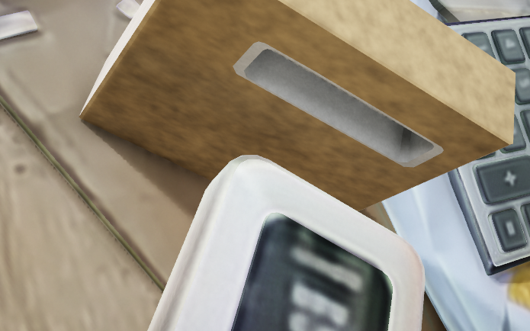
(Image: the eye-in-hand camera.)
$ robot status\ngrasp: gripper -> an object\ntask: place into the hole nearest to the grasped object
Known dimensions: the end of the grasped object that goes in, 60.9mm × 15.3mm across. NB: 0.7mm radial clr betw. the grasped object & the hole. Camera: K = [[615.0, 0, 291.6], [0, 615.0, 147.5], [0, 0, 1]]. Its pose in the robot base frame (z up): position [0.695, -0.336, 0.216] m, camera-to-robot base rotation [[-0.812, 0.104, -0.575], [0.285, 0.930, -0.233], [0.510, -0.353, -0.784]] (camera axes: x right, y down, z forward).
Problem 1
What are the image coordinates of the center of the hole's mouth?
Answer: (341,110)
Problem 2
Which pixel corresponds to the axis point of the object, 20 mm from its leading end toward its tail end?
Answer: (308,274)
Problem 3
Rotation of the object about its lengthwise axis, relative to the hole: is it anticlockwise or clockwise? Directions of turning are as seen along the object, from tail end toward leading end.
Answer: anticlockwise
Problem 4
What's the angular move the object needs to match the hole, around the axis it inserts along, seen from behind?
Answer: 2 degrees clockwise
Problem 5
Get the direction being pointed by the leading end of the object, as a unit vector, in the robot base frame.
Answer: [-0.62, -0.78, -0.12]
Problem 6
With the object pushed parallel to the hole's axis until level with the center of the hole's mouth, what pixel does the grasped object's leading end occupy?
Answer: (346,101)
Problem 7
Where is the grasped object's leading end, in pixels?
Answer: (324,207)
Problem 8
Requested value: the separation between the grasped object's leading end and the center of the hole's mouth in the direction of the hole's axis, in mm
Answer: 34.6
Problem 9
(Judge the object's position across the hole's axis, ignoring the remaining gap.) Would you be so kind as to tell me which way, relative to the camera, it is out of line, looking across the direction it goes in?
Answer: Toward the camera
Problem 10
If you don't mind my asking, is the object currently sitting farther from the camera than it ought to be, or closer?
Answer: closer
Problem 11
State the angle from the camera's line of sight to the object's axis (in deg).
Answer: 56
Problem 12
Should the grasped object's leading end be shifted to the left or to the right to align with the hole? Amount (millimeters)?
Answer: 0.8 mm left
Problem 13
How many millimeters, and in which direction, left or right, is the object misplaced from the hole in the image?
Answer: 0.8 mm, right
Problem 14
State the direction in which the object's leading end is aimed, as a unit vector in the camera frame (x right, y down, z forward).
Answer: [0.22, -0.75, 0.63]
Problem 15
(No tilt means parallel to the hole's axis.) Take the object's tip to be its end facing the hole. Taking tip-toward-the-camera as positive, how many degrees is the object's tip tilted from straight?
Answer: -8 degrees
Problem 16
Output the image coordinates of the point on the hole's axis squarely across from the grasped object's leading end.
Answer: (319,214)
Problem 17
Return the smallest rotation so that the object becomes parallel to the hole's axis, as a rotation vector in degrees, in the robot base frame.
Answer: [-6, 4, 5]
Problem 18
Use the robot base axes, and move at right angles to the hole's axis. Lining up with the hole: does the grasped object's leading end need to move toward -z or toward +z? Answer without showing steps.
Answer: -z
